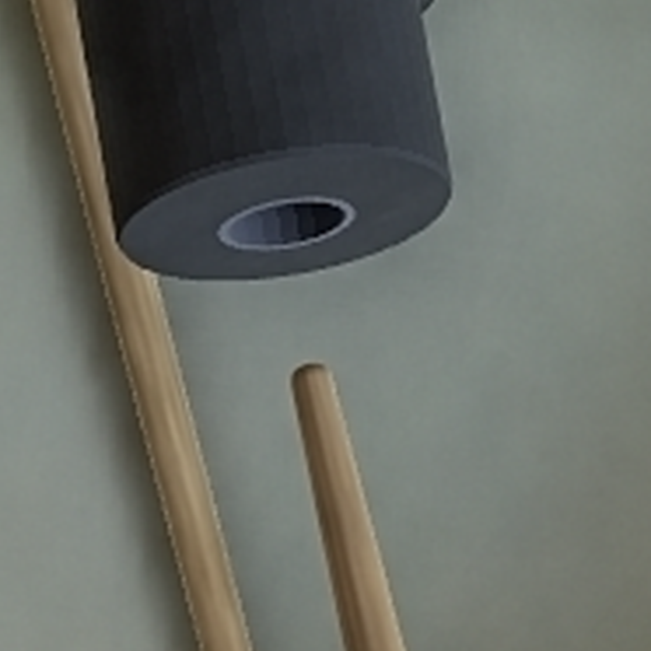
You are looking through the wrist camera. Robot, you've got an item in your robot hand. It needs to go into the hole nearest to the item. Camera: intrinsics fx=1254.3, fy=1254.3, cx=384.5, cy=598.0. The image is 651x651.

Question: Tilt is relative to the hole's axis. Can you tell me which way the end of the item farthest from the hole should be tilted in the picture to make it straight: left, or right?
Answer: Left

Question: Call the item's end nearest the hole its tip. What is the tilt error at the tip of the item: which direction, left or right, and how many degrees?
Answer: Left, 3.1°
